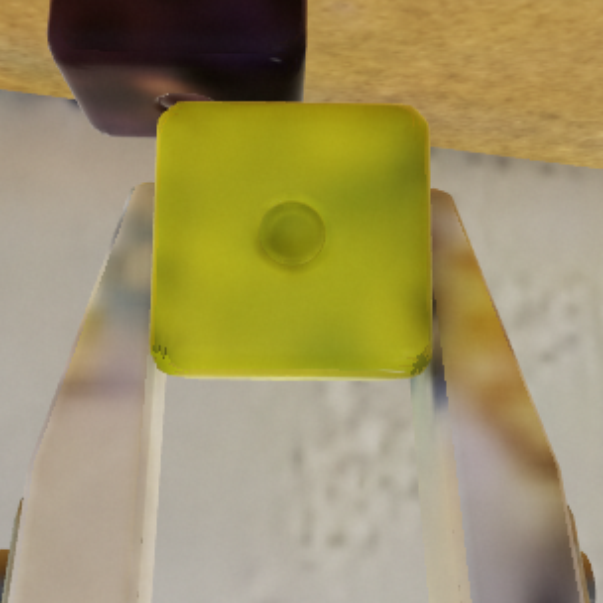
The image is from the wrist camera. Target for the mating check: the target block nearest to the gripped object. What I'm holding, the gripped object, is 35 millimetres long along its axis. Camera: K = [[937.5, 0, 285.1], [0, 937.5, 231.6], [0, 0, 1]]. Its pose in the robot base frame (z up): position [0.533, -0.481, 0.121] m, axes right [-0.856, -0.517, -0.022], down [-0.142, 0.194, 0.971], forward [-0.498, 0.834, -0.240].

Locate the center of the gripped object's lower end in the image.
x=292, y=133
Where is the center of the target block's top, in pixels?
x=186, y=105
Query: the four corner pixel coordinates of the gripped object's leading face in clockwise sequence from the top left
x=158, y=95, x=428, y=98, x=396, y=163, x=186, y=160
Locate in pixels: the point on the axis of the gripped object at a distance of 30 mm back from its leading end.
x=290, y=339
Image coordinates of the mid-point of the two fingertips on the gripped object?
x=289, y=215
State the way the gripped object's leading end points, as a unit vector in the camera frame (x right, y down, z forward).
[0.01, -0.99, 0.17]
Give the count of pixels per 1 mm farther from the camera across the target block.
2.5
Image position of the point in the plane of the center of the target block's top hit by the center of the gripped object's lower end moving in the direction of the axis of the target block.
x=293, y=98
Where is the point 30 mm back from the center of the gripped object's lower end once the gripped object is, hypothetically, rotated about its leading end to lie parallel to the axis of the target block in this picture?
x=287, y=338
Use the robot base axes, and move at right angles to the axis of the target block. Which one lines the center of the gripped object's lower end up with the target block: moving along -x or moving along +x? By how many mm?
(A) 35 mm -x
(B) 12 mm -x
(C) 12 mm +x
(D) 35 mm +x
C
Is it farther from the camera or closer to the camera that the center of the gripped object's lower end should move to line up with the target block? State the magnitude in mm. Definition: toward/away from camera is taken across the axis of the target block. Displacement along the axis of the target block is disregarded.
farther, 5 mm
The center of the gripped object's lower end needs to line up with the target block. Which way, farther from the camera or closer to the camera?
farther
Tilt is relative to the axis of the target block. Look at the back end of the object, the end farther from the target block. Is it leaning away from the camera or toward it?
Away
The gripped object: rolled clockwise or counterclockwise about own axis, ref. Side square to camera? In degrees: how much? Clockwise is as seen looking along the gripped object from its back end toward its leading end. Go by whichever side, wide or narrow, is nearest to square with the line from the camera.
0 degrees
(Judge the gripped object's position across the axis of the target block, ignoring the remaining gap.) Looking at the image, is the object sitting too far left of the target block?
No
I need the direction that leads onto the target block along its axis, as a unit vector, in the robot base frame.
[0.00, 0.00, -1.00]
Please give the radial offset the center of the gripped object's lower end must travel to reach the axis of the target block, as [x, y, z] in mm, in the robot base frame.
[12.0, 11.5, 0.0]
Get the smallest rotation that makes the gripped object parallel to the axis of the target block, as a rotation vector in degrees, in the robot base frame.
[3, 3, 0]
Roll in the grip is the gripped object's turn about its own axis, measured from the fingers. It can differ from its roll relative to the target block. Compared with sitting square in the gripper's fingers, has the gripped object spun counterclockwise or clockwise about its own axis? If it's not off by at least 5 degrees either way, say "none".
none
